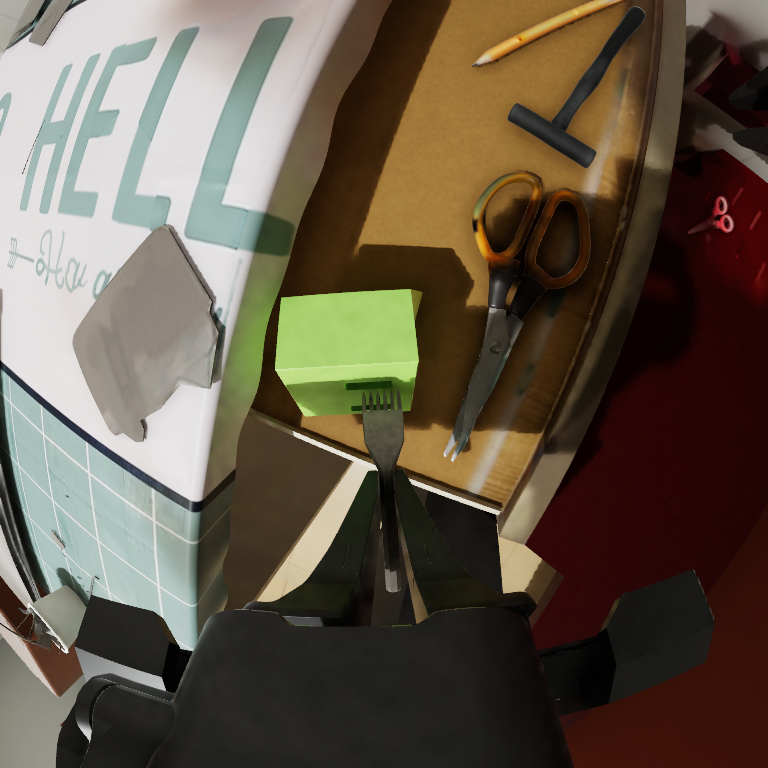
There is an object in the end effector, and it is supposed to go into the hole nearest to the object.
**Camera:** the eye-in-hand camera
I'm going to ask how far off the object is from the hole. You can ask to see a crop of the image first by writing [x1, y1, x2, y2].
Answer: [240, 330, 460, 550]
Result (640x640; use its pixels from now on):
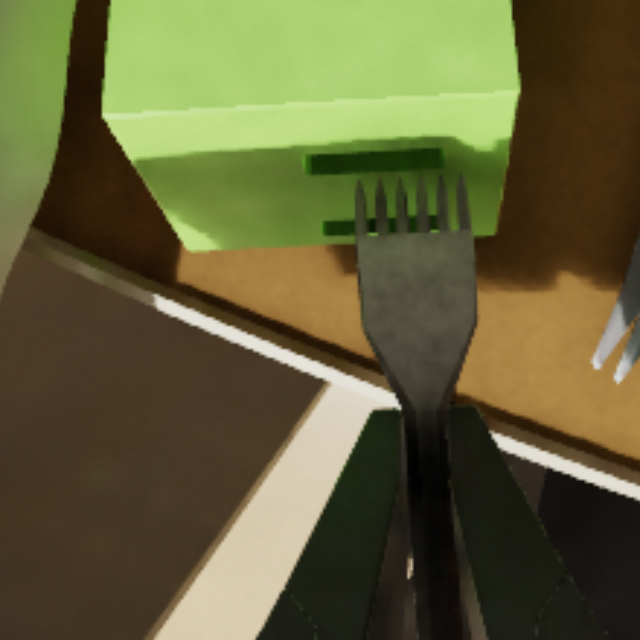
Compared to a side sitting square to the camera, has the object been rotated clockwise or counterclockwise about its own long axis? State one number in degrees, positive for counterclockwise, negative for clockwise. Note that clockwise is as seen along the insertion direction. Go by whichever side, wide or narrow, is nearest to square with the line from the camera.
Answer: -3
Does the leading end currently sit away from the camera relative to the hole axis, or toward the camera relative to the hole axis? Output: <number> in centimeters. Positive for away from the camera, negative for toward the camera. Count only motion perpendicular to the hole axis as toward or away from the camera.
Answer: -0.06
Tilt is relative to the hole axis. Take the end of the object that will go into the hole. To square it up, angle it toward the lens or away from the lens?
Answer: Away from the lens
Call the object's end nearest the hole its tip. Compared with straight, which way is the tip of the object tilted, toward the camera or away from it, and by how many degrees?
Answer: Toward the camera, 18°
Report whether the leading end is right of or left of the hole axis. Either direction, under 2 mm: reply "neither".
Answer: Right
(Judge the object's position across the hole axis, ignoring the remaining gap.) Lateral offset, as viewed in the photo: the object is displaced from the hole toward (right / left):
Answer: Right
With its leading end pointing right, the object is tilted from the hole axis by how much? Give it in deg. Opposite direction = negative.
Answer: -1
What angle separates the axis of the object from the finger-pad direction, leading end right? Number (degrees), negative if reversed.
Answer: 0
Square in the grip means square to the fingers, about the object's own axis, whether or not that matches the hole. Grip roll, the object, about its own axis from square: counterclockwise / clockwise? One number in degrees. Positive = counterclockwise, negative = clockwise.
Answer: -5
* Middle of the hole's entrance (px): (374, 162)
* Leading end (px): (410, 177)
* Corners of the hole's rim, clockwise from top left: (300, 155), (445, 147), (445, 168), (306, 176)
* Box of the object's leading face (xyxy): [356, 173, 463, 180]
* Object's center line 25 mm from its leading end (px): (421, 352)
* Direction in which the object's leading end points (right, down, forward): [-0.06, -0.99, 0.08]
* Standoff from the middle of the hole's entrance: 0.29 cm
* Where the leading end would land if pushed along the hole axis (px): (409, 158)
